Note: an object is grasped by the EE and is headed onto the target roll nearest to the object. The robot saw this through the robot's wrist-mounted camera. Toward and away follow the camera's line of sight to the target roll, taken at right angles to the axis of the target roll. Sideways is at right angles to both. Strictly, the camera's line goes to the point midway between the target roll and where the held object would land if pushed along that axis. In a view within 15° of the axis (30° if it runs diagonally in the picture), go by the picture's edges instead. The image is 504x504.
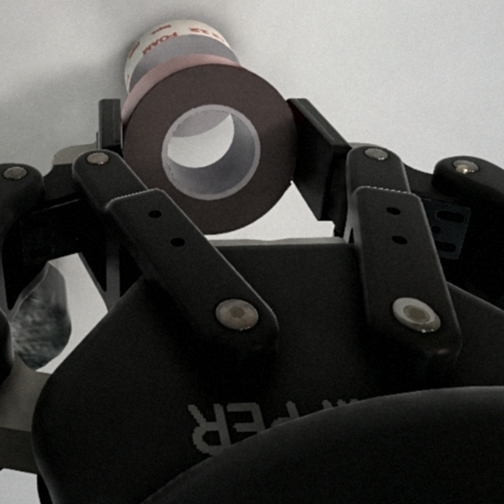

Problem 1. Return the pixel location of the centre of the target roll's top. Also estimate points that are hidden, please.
(186, 88)

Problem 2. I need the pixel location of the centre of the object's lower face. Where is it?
(197, 131)

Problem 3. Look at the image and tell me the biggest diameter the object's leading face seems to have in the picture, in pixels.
156 px

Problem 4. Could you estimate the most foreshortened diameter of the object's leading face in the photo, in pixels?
148 px

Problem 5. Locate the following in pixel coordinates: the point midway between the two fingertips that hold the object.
(200, 121)

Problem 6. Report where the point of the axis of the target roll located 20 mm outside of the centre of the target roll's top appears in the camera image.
(197, 113)

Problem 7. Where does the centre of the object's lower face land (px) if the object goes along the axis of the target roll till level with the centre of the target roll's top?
(178, 85)

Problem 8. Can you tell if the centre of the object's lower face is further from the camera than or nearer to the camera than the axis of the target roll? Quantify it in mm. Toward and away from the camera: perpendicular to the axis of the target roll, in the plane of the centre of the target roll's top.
Nearer, 2.7 mm

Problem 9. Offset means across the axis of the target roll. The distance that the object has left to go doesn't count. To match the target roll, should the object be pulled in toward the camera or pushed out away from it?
Pushed out

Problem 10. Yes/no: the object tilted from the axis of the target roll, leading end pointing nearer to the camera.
No

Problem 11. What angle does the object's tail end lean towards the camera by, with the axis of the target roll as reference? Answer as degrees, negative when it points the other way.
18
